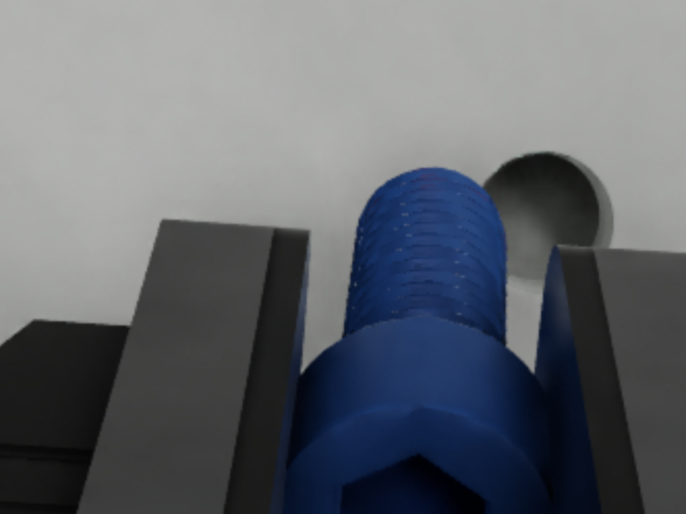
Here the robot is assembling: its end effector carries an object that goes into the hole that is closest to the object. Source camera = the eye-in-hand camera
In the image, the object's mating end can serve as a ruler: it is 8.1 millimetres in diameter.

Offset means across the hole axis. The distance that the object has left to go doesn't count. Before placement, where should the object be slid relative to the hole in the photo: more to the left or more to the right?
It should be slid more to the right.

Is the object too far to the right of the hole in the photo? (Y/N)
N

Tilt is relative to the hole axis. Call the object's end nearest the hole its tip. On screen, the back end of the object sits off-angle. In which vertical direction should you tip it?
Up

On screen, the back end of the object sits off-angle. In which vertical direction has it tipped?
Down

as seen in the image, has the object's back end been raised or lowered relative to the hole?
it's been lowered.
